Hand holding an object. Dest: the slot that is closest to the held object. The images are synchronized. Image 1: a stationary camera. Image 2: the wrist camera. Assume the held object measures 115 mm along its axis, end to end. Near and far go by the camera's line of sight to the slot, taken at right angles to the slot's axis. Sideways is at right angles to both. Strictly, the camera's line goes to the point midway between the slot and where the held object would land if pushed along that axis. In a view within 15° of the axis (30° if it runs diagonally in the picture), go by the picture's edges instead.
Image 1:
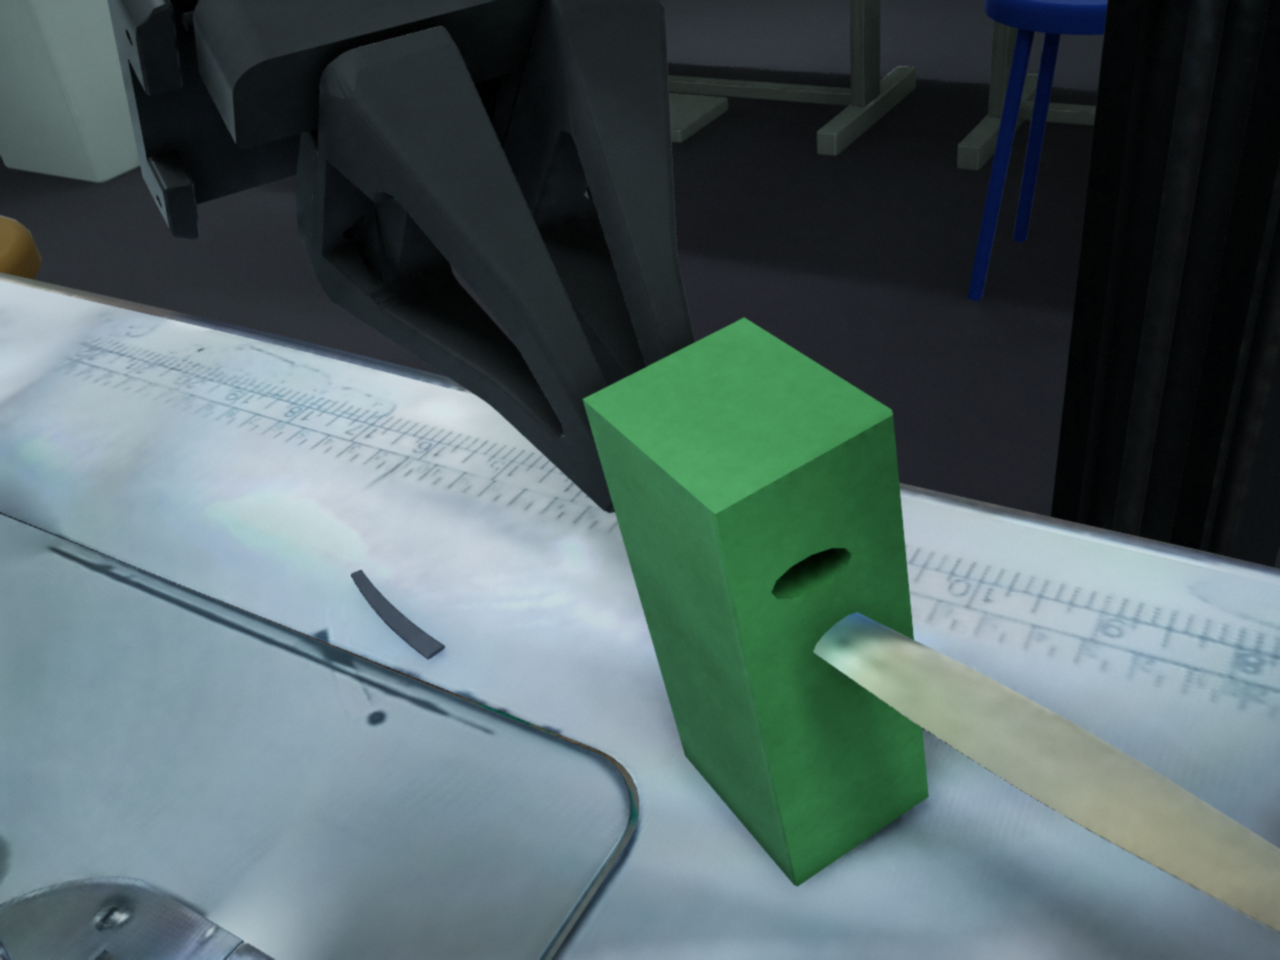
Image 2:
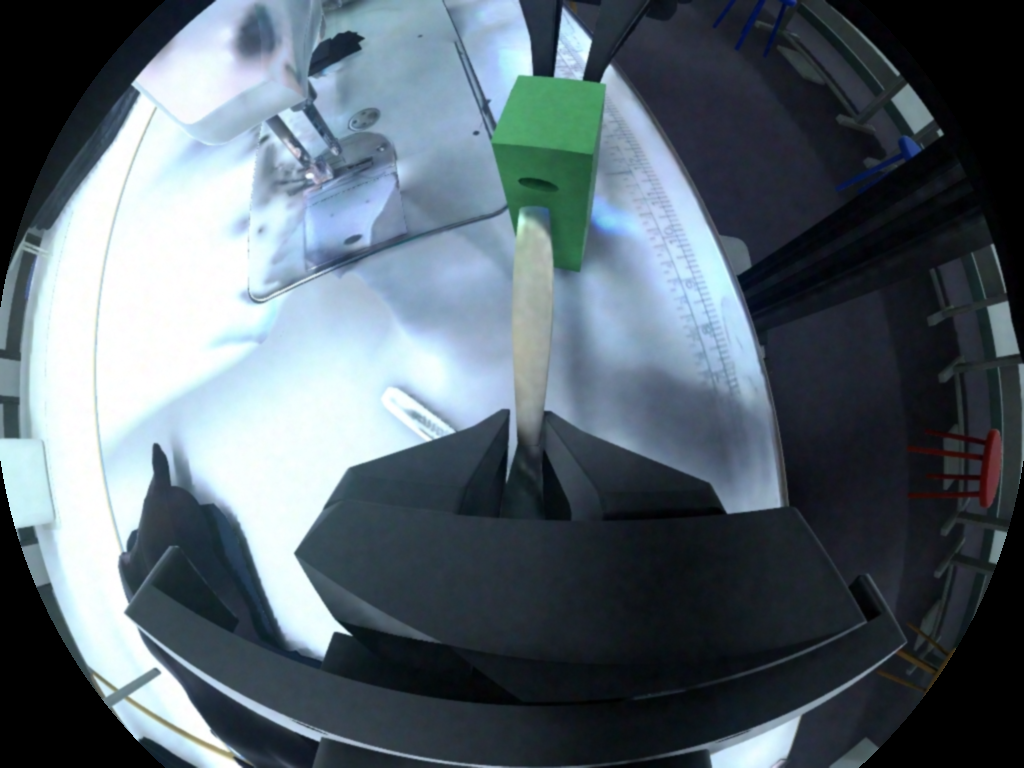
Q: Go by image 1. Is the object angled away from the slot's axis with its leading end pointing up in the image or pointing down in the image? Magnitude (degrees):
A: down, 9.6°
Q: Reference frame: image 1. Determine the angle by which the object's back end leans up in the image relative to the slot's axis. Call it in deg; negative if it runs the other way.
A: 9.6
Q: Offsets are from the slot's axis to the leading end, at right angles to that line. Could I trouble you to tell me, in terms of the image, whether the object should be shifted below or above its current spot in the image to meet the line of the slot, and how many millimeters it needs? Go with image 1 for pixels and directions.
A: Above, 4.0 mm
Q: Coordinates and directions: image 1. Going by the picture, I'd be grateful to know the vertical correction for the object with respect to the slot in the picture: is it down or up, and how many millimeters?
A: Up, 4.0 mm
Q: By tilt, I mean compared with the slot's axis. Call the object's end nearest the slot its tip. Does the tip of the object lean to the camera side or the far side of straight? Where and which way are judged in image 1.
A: It leans to the camera side, by 6.7°.
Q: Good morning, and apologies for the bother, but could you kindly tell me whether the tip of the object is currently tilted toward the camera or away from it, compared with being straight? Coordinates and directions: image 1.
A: Toward
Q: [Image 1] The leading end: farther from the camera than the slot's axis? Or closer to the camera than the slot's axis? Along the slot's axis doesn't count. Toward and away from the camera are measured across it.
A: farther
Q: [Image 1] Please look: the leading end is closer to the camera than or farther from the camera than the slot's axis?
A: farther
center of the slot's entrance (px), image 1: (812, 573)
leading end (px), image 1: (837, 633)
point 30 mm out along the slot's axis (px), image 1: (961, 699)
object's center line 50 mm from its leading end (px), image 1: (1178, 834)
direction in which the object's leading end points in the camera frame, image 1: [-0.66, -0.37, 0.65]
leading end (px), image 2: (534, 209)
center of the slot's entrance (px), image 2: (538, 184)
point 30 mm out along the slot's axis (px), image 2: (517, 263)
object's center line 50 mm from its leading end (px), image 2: (531, 354)
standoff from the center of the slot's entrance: 5.3 mm
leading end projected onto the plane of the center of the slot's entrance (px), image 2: (537, 197)
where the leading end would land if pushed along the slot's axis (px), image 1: (813, 612)
